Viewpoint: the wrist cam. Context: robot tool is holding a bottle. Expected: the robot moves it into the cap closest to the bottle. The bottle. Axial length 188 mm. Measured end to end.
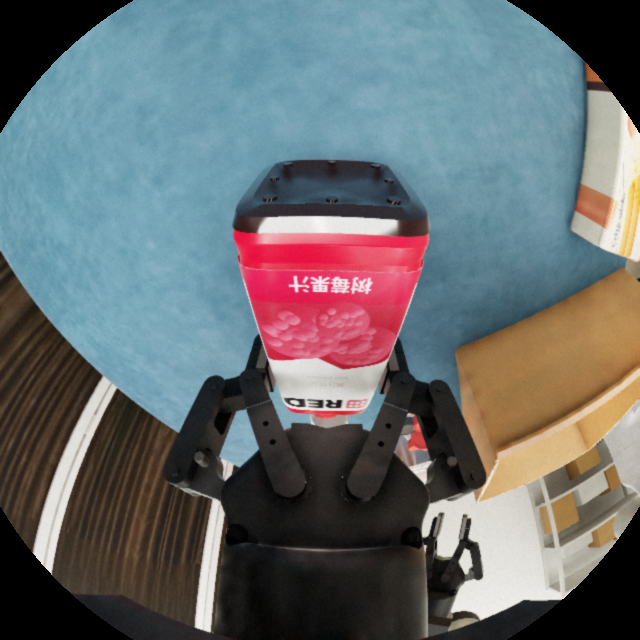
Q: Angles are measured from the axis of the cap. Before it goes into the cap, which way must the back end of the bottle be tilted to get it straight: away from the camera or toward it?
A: The back end must be tilted 11° away from the camera.

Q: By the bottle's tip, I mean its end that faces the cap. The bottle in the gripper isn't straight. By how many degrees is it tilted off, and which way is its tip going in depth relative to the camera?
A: 11°, tip away from the camera

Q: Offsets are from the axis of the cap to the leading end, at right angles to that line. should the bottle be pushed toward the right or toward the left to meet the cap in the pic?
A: toward the right

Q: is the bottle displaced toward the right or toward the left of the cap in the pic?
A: toward the left

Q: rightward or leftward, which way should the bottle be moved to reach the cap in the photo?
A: rightward
